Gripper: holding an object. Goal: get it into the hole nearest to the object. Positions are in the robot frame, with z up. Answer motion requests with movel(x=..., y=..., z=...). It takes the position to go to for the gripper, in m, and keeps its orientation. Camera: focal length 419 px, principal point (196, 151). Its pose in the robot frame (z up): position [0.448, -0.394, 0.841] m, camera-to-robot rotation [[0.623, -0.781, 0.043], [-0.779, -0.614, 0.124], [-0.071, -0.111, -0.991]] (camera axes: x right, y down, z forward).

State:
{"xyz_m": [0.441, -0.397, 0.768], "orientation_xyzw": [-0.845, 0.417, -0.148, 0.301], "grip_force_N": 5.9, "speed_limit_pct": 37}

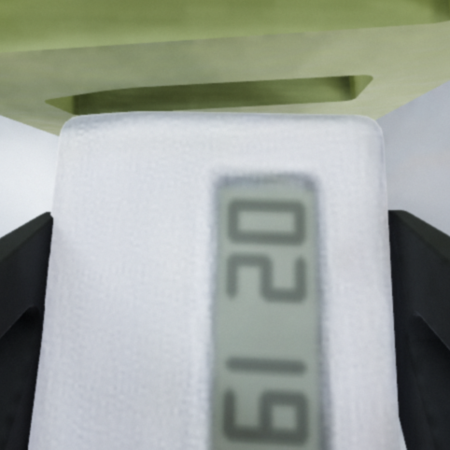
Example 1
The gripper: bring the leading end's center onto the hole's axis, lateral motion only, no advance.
movel(x=0.440, y=-0.396, z=0.769)

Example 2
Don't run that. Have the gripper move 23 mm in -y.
movel(x=0.441, y=-0.420, z=0.768)
